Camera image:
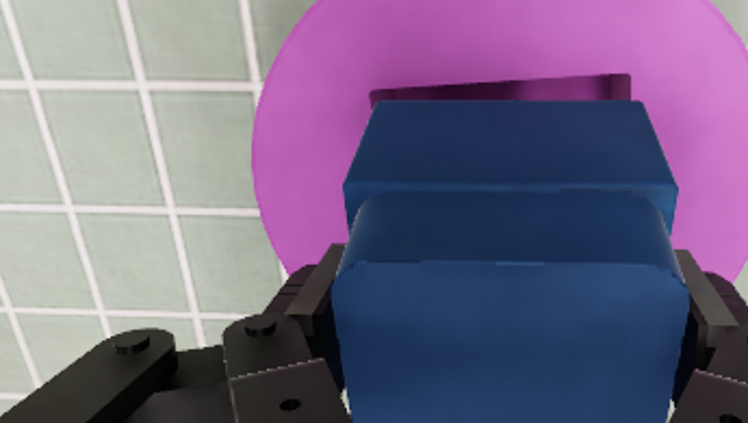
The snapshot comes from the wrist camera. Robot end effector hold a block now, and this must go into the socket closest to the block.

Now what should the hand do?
Tilt the block's back end 4° toward the camera, pivoting on its leading end. Turn it 4° counterclockwise, as seen from its back end. Shift the block 2 mm away from the camera. Then push it straight in.
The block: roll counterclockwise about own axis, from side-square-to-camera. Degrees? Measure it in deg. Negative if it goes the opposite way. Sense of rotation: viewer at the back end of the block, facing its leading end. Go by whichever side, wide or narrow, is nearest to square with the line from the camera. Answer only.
0
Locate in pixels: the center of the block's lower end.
(506, 212)
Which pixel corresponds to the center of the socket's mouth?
(505, 197)
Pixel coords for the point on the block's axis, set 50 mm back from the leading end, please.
(505, 353)
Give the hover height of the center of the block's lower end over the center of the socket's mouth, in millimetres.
12 mm
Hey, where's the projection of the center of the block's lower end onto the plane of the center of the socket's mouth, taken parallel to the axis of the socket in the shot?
(506, 189)
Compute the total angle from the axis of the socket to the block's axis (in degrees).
4°
